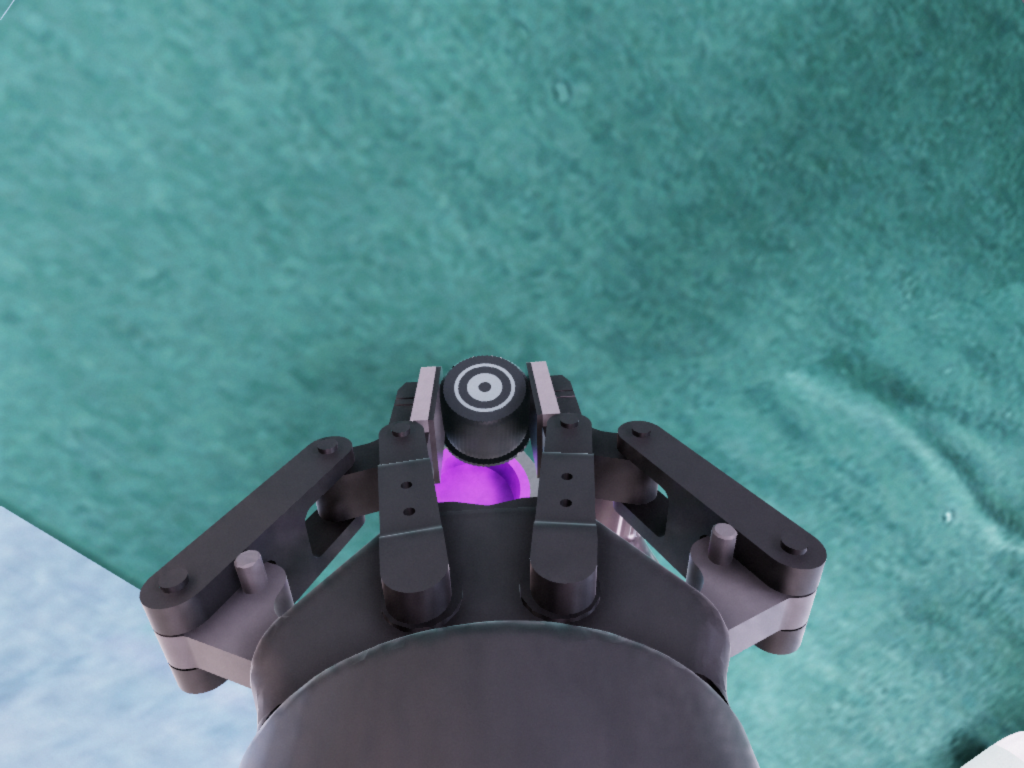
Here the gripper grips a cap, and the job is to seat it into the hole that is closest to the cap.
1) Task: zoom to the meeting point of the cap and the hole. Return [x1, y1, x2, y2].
[340, 350, 560, 570]
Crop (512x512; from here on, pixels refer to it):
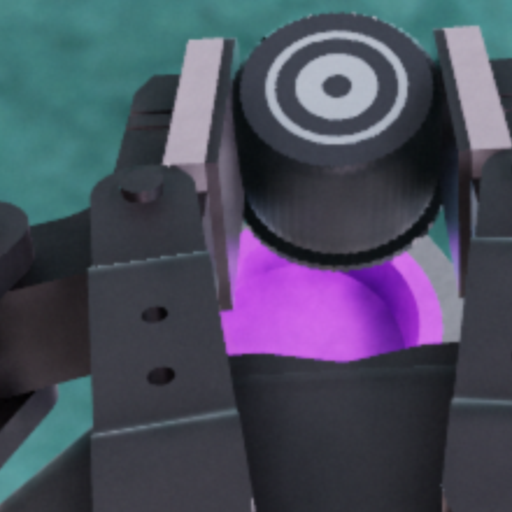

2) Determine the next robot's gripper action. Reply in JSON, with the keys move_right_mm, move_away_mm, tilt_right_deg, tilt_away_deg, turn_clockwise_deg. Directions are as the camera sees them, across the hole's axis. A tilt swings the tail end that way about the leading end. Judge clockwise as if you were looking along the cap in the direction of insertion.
{"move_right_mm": 4.1, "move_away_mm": 1.6, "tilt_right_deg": 11, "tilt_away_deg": 9, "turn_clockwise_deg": 0}
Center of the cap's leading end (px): (340, 177)
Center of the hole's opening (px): (323, 311)
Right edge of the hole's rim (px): (417, 342)
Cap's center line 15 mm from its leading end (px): (338, 117)
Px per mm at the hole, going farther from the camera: 5.0
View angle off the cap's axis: 33.6 deg

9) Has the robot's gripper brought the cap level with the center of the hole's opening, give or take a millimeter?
No
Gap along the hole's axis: 35.5 mm
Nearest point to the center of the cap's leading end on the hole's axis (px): (369, 178)
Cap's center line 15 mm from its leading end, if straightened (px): (361, 110)
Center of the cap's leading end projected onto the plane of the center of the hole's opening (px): (297, 311)
